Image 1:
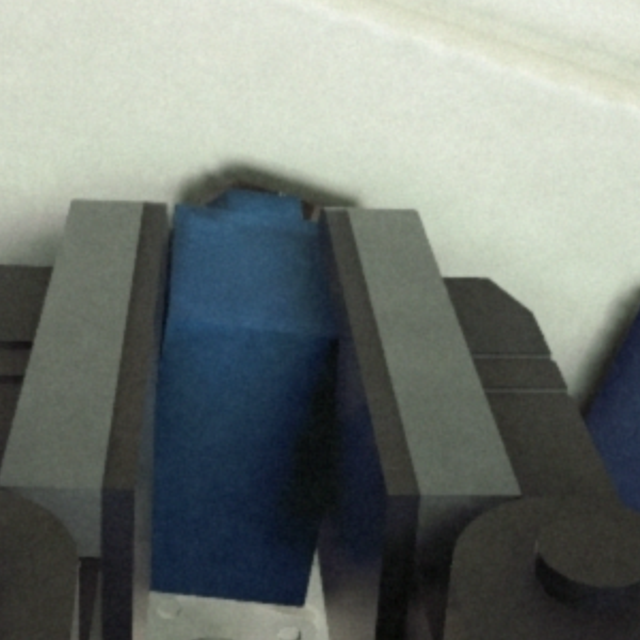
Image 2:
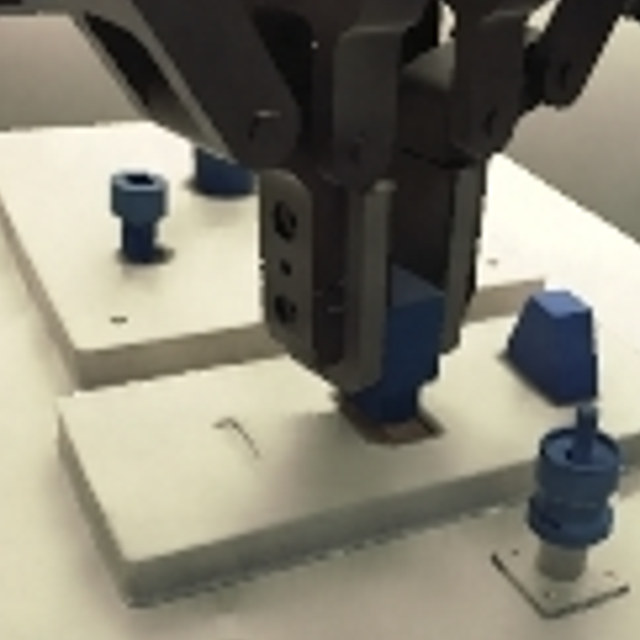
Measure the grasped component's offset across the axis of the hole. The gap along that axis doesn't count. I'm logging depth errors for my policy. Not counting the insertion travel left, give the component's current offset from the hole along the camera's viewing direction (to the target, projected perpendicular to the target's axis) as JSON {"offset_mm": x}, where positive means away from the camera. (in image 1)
{"offset_mm": -1.8}
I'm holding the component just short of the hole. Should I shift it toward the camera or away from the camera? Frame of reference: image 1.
I should shift it away from the camera.
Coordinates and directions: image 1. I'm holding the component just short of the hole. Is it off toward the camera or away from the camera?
It's off toward the camera.
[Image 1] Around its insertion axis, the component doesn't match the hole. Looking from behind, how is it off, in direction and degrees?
Counter-clockwise by 10°
